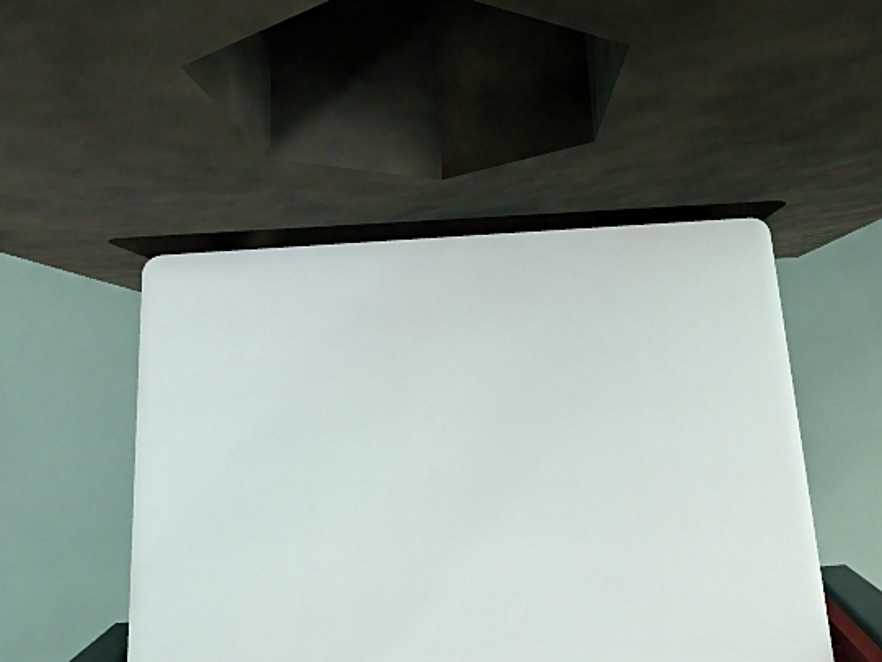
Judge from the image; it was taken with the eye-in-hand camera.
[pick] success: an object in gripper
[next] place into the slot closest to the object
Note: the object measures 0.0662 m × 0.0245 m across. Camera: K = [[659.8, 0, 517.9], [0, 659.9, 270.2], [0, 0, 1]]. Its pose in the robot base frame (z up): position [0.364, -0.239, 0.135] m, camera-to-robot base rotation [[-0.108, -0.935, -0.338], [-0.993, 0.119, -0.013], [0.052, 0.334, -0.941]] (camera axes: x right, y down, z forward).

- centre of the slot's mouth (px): [460, 248]
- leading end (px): [466, 257]
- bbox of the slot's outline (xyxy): [98, 199, 793, 284]
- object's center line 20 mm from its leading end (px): [476, 425]
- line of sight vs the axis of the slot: 77°
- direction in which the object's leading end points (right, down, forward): [-0.07, -0.98, 0.19]
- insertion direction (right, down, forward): [-0.07, -0.98, 0.18]
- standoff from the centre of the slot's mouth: 0.5 mm
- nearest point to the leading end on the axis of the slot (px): [461, 252]
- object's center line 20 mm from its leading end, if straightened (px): [475, 425]
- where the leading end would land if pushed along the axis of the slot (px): [466, 253]
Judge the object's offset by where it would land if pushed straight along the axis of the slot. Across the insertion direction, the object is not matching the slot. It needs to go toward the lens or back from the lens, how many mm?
Toward the lens, 3.0 mm.
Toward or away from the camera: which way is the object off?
Away from the camera
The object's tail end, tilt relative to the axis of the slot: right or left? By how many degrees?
0°
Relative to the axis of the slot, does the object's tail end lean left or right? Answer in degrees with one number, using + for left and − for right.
0
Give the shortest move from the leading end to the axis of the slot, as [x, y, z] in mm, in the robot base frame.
[1.5, 0.4, 2.6]
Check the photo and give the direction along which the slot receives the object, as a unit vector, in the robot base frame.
[0.86, -0.05, -0.50]
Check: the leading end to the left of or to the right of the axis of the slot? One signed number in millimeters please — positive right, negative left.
0.6
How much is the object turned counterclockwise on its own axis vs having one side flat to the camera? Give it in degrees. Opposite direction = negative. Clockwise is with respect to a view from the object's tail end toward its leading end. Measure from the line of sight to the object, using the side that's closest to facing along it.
2
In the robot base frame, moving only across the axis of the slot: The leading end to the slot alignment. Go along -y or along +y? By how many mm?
+y, 0.4 mm
